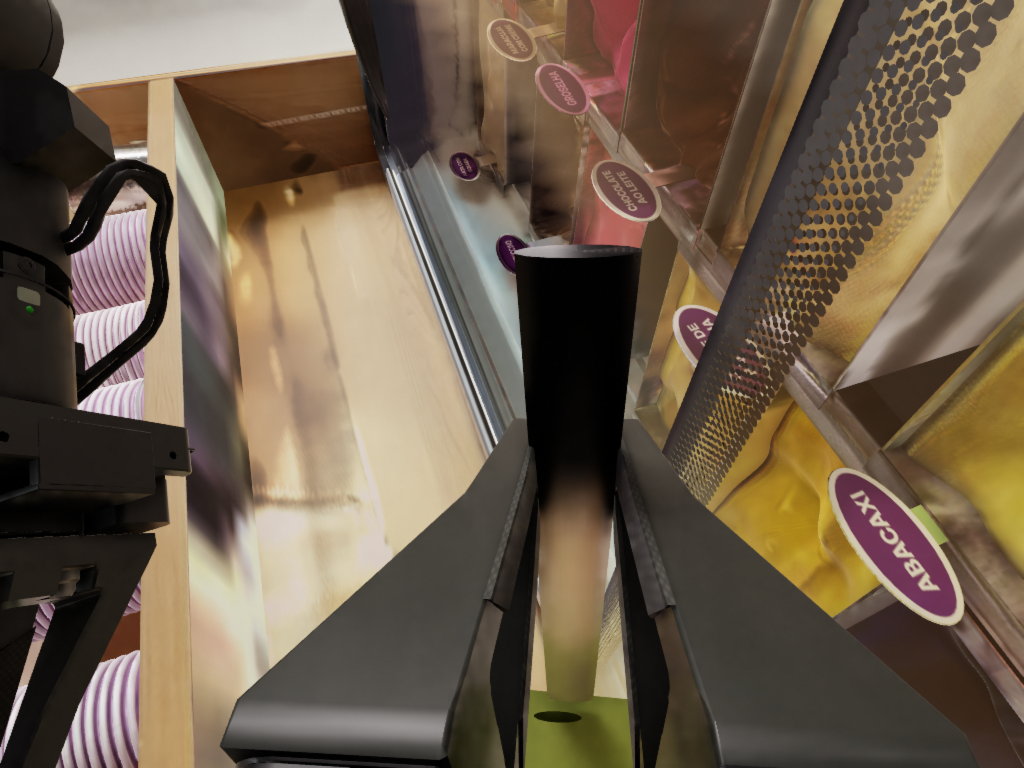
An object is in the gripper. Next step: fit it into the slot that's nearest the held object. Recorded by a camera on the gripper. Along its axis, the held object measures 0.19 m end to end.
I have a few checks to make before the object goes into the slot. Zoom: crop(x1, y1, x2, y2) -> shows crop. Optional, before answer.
crop(490, 588, 670, 768)
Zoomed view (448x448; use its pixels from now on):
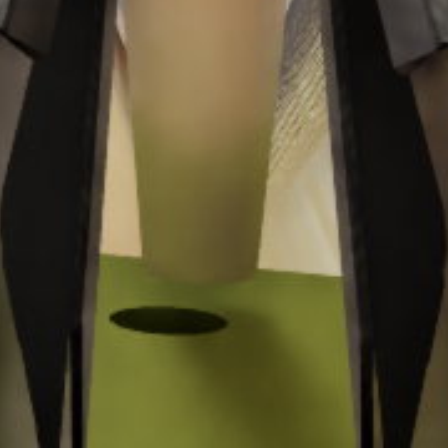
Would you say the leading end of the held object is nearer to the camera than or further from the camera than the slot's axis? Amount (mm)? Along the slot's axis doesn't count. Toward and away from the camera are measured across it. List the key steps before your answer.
Leading end at (199, 272), slot at (168, 320)
Gap along the axis ≈ 6.8 mm
Pushed straight in, it lands at (199, 290)
Its miss has a component of 31.5 px further from the camera
Scale that way ≈ 7.33 px/mm
Offset = 31.5 / 7.33 = 4.3 mm
Answer: Further, 4.3 mm
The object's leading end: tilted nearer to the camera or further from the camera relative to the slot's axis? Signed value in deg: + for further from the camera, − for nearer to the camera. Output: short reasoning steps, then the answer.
Leading end at (199, 272)
50 mm back along its center line: (201, 145)
If it were straight, that would be at (200, 110)
The difference has a component of 34.5 px nearer to the camera
At about 8.15 px/mm, that's 34.5 / 8.15 = 4.2 mm
Its back end leans asin(4.2 / 50) = 5° that way, so its leading end points further from the camera
Answer: 5
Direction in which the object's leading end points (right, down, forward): [0.07, 0.68, 0.73]
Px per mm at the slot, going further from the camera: 7.4
